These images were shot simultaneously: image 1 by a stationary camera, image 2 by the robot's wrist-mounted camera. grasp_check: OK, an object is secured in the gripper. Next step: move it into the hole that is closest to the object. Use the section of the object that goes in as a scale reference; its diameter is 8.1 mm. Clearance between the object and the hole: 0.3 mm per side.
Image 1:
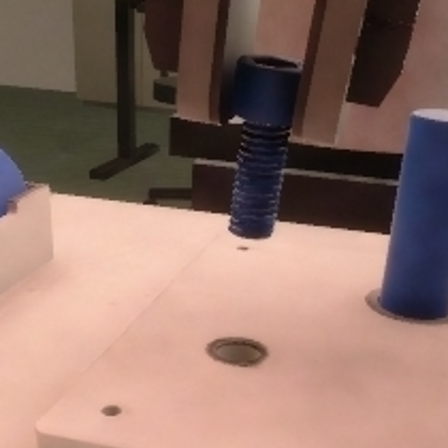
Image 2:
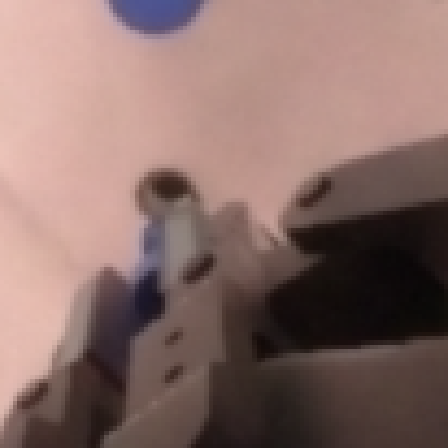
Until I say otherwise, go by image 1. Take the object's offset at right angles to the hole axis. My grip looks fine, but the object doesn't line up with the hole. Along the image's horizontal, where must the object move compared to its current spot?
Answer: To the left of it.
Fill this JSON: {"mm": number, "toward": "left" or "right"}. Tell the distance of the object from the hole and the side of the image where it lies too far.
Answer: {"mm": 0.7, "toward": "right"}
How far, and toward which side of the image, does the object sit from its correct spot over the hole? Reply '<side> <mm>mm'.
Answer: right 0.7mm
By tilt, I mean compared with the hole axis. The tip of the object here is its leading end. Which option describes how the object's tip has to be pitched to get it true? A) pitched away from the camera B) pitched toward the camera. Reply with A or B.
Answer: B
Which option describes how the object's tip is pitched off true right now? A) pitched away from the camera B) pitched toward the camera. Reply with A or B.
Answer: A
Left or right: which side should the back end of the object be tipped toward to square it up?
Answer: Left
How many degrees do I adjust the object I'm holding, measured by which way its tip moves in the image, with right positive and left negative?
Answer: 4°
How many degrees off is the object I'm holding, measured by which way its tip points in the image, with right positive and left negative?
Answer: -4°
